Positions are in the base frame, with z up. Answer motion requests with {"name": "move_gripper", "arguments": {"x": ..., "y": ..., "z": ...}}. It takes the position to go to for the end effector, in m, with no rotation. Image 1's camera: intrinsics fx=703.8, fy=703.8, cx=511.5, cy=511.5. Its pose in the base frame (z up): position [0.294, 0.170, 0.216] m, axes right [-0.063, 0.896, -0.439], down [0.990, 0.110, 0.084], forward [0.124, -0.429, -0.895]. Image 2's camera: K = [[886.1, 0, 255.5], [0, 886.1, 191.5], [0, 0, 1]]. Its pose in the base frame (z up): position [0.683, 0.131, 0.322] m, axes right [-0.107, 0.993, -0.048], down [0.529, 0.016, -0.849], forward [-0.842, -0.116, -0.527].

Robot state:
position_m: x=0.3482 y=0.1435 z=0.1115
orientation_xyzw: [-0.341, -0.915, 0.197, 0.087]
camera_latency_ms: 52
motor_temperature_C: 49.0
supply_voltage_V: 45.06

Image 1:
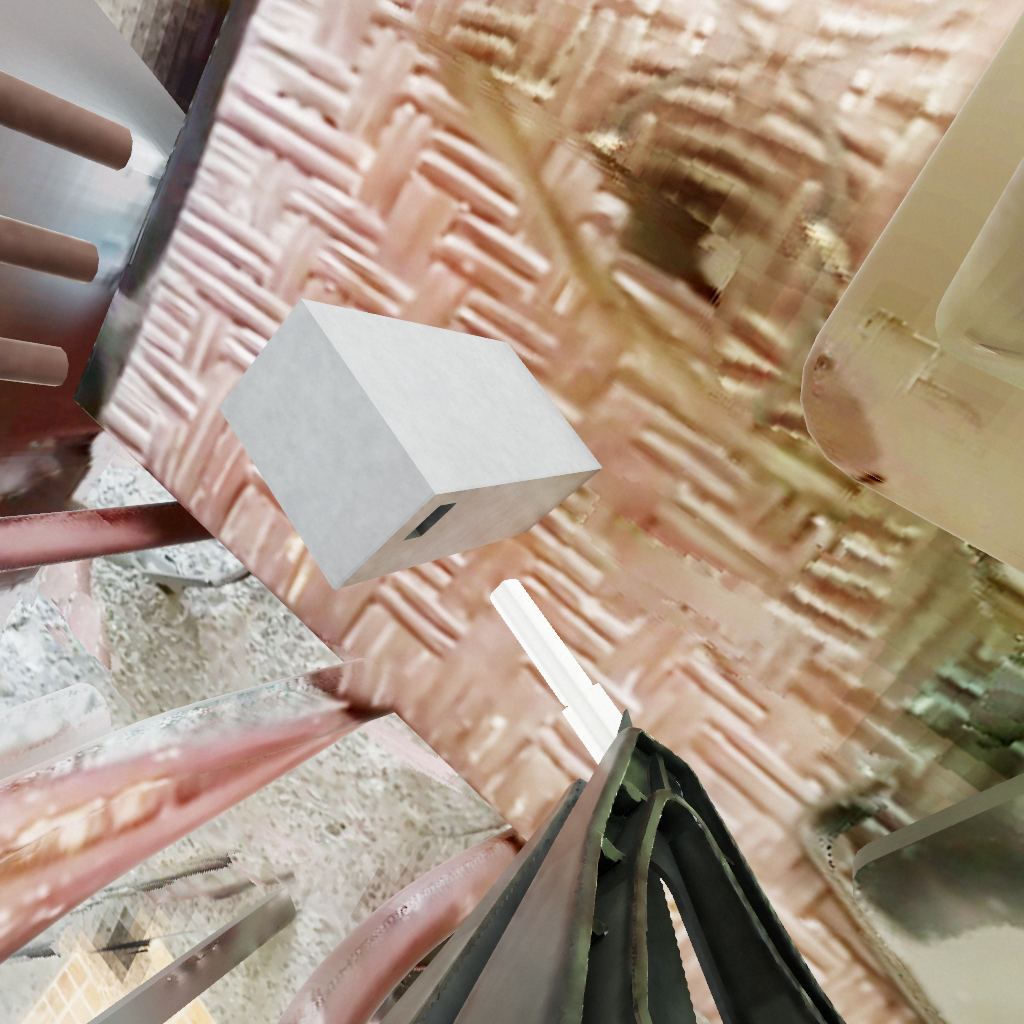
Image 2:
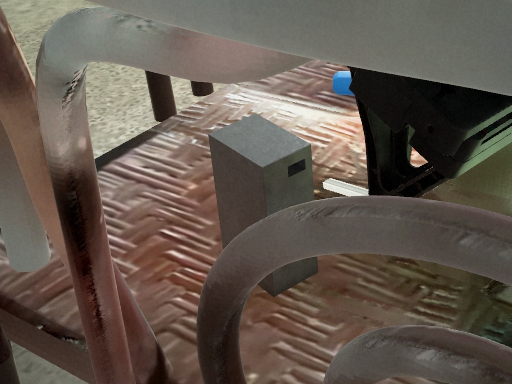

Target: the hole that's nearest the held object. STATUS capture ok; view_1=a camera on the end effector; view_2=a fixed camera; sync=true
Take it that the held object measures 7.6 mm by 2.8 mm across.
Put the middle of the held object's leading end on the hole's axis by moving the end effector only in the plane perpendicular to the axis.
{"name": "move_gripper", "arguments": {"x": 0.3506, "y": 0.1409, "z": 0.1135}}

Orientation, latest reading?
[-0.341, -0.915, 0.197, 0.087]
